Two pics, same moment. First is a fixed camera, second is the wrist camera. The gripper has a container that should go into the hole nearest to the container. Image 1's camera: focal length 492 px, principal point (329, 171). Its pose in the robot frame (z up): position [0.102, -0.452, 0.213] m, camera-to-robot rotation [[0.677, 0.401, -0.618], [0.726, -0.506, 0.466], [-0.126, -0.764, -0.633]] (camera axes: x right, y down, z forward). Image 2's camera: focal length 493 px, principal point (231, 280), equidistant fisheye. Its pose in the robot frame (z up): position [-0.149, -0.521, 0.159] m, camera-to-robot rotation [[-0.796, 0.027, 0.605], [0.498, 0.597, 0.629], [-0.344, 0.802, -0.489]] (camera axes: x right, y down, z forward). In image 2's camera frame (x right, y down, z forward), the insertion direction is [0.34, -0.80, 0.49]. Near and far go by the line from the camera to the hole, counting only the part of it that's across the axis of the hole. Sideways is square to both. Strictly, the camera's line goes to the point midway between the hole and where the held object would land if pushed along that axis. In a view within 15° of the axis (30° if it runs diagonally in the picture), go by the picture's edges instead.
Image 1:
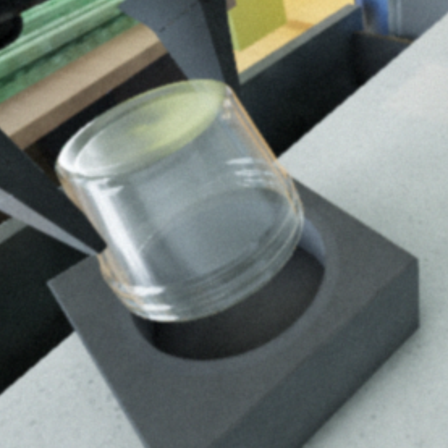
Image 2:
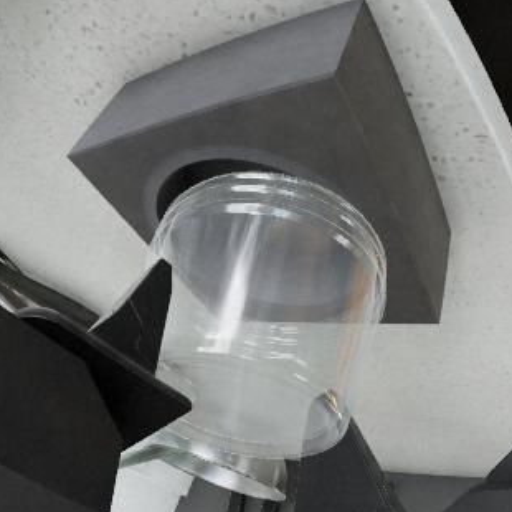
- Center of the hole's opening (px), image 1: (228, 268)
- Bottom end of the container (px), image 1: (214, 244)
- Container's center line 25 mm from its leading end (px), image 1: (189, 201)
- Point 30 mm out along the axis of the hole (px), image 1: (209, 220)
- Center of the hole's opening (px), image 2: (257, 242)
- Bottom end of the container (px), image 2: (271, 260)
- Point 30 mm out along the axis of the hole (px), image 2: (230, 307)
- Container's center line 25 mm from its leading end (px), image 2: (257, 314)
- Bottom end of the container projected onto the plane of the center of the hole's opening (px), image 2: (277, 242)
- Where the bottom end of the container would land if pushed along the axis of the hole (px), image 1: (219, 257)
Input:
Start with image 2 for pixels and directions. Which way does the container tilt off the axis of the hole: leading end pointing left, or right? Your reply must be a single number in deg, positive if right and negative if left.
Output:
-5
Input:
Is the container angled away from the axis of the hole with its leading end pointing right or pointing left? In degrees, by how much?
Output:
5 degrees left
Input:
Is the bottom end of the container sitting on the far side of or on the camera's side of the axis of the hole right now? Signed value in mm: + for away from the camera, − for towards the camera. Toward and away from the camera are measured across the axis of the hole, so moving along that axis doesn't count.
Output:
-5.2
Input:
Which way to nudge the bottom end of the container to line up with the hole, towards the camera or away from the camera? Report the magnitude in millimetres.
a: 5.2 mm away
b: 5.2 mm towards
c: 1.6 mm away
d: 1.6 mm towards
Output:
a
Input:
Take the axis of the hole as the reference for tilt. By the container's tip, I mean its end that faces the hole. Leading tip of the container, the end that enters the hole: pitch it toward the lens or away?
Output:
Toward the lens
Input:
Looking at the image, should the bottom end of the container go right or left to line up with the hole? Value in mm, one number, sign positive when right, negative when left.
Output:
-7.2
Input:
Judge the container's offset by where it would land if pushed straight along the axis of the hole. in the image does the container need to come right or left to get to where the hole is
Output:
left
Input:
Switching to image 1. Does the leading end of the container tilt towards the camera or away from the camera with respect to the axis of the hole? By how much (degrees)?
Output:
8 degrees towards
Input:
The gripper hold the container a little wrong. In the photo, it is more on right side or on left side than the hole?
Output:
Left side
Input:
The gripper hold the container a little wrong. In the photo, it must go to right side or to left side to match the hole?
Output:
Right side
